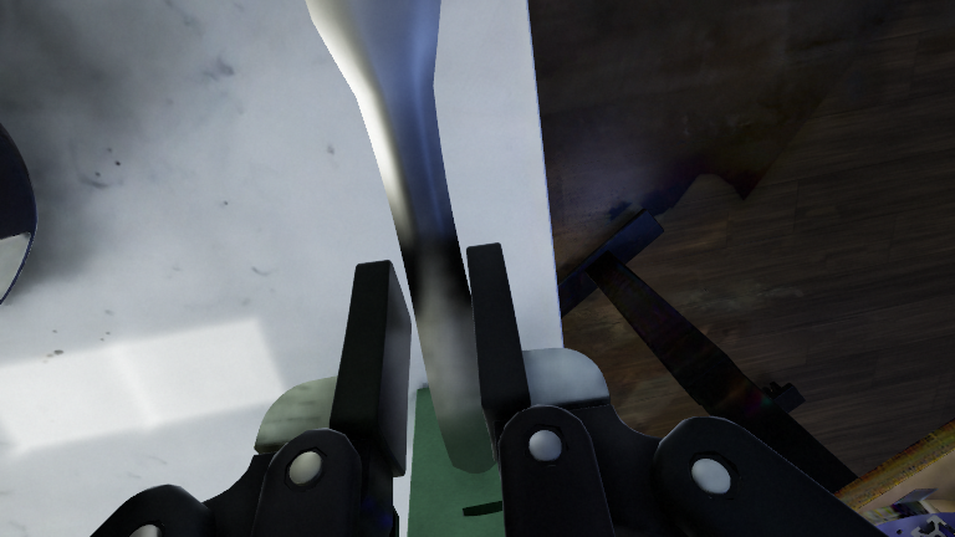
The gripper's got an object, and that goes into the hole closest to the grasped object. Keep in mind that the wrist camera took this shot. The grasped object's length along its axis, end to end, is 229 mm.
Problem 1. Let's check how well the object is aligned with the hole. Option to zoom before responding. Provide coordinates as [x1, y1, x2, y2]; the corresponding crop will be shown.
[390, 247, 680, 537]
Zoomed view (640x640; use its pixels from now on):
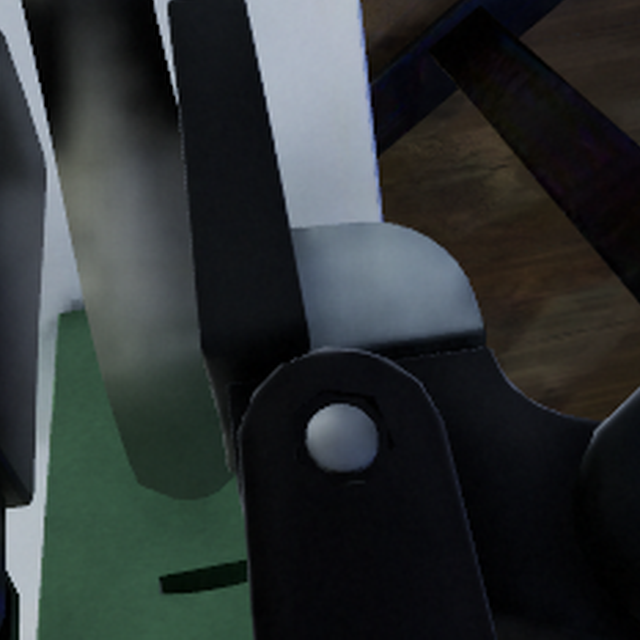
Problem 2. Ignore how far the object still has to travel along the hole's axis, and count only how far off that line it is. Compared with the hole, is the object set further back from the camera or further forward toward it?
Further forward
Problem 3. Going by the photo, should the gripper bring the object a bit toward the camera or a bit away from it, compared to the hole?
A bit away from the camera, 1.1 mm.
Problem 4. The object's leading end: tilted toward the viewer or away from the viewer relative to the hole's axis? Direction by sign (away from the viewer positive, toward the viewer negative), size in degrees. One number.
15
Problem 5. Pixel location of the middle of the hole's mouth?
(216, 577)
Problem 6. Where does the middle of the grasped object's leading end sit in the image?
(196, 491)
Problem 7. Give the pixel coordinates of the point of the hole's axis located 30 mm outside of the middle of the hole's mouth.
(186, 428)
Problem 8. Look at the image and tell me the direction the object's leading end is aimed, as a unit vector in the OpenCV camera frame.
[0.12, 0.79, 0.60]
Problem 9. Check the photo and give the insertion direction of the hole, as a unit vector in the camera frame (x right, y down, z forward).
[0.15, 0.92, 0.36]
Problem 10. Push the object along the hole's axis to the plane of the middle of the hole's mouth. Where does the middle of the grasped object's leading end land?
(215, 583)
